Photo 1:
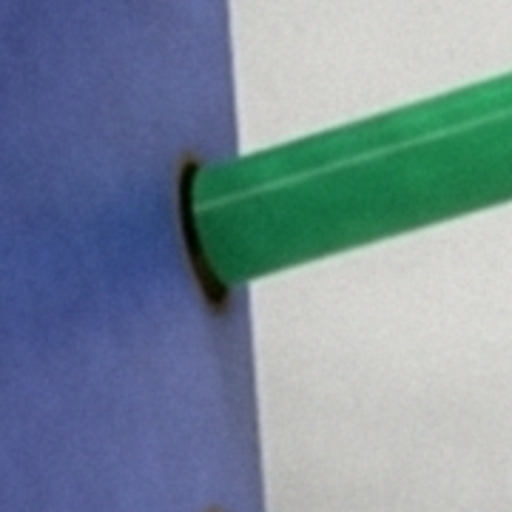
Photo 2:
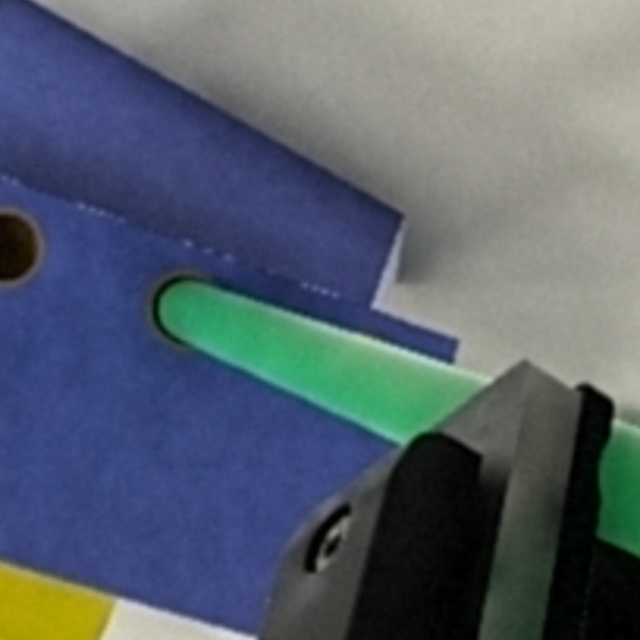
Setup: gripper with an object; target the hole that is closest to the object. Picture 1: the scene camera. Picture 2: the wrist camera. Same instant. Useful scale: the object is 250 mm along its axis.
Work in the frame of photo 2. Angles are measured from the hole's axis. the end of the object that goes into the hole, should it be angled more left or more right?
left
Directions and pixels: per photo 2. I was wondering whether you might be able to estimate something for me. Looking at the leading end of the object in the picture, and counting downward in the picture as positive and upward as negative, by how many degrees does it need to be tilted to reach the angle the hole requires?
+5°
